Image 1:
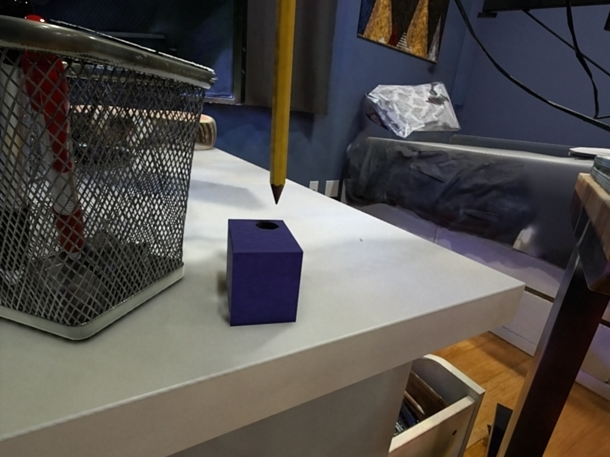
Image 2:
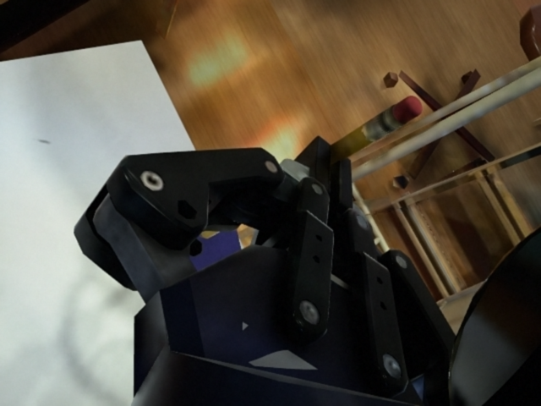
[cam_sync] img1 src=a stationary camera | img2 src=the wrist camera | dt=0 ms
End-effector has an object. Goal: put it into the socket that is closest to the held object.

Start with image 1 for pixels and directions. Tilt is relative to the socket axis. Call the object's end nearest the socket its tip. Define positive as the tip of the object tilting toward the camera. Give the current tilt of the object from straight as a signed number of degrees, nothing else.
-1.6
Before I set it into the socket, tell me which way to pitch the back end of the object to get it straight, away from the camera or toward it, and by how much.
Away from the camera by 1.6°
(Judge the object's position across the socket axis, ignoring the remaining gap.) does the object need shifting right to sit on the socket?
no
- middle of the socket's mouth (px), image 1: (267, 225)
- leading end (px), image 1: (276, 204)
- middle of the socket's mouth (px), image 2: (193, 246)
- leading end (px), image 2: (199, 236)
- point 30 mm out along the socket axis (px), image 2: (209, 235)
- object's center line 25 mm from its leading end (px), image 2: (215, 227)
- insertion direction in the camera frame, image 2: [-0.47, 0.32, 0.82]
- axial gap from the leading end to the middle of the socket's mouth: 12.1 mm
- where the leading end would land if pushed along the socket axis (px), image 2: (193, 241)
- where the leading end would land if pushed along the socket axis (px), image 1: (274, 226)
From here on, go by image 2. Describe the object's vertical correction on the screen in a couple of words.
Move it down
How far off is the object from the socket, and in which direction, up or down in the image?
4.0 mm up
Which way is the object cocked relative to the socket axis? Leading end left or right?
left
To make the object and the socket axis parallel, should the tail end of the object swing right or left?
left
